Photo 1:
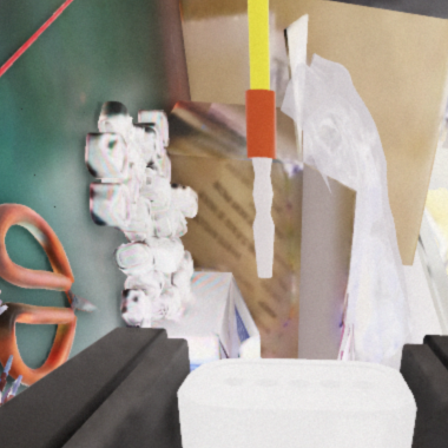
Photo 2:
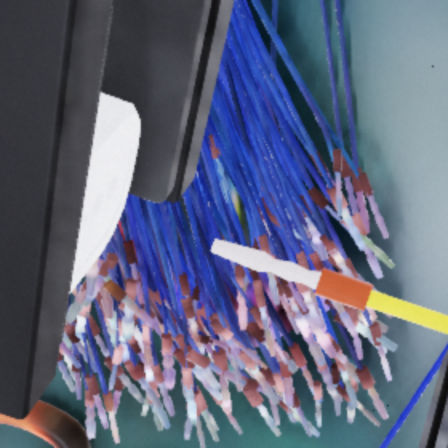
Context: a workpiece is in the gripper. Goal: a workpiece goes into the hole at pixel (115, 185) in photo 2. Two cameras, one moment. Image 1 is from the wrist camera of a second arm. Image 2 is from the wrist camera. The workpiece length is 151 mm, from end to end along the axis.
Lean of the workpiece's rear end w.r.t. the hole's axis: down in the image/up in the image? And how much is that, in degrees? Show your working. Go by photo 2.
Leading end at (213, 245)
20 mm back along its center line: (388, 304)
If it were straight, that would be at (388, 306)
The difference has a component of 1.6 px up in the image
At about 9.11 px/mm, that's 1.6 / 9.11 = 0.2 mm
Its rear end leans asin(0.2 / 20) = 1° that way, so its leading end points down in the image
So: Up, 1 degree
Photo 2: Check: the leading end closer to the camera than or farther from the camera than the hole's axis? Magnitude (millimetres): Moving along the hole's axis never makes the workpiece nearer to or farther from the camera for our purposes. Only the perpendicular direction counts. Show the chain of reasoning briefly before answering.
Photo 2: leading end at (213, 245), hole at (115, 185)
Photo 1: leading end at (265, 277), hole at (234, 379)
Let g be the gap along the axis, d the offset away from photo 2's camera, and s the offset downward in photo 2
s ≈ 2.6 mm
In photo 2 it looks 11.5 mm out along the axis: 0.97 g + 0.23 d = 11.5
In photo 1 it looks 4.0 mm across the axis (right is positive): -0.74 d + 0.67 s = 4.0
Solving: g = 12.6 mm, d = -3.1 mm
So: Closer, 3.1 mm
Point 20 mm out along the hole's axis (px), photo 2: (288, 246)
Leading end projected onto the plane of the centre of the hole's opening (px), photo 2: (100, 206)
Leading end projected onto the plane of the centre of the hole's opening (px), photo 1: (266, 379)
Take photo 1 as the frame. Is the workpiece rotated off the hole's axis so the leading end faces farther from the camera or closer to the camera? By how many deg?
0 degrees
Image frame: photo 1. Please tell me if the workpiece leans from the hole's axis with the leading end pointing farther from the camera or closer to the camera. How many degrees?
0 degrees
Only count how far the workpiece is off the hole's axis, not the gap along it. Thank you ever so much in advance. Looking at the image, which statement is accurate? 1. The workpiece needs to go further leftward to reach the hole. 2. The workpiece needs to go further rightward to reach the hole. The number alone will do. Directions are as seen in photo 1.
1
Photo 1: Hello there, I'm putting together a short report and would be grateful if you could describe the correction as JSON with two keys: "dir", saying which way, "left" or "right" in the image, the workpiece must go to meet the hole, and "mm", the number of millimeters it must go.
{"dir": "left", "mm": 4.0}
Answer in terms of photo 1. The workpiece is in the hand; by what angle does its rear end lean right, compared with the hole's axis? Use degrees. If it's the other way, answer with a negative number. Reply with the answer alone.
-1
